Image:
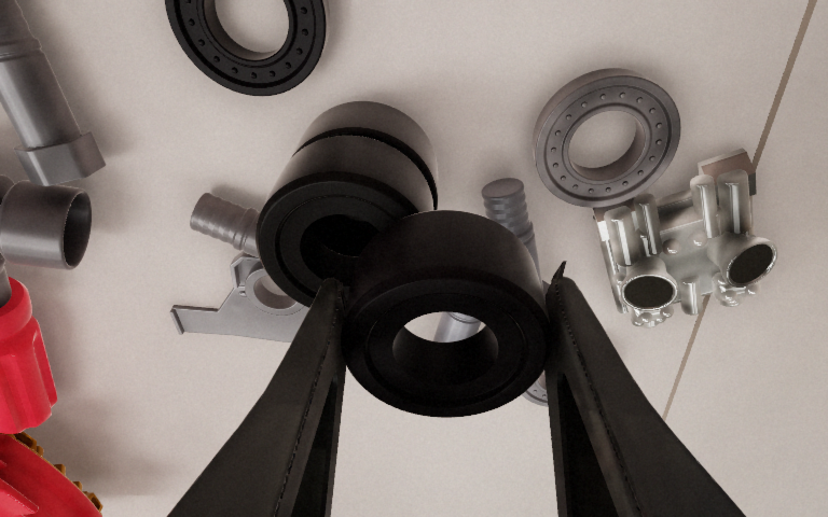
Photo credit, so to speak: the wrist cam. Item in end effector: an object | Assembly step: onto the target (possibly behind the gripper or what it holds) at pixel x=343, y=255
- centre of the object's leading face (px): (444, 285)
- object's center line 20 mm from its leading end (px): (445, 344)
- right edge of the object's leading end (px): (533, 295)
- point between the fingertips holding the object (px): (445, 291)
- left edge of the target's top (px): (255, 246)
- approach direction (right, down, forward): [0.03, -0.60, 0.80]
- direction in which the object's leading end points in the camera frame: [0.04, -0.59, 0.81]
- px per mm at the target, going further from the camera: 3.2
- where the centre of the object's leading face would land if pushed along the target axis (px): (443, 274)
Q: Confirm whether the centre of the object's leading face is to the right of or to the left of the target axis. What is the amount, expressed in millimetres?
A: right, 26 mm
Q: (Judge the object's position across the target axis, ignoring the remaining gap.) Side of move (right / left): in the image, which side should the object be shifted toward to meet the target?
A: Left
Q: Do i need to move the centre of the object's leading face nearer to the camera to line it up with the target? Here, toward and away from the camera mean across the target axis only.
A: yes
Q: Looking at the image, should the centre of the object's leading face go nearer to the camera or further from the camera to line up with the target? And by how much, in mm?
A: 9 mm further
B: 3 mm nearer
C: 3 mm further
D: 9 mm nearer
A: B
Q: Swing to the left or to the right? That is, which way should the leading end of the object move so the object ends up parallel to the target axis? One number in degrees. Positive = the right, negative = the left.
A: 0
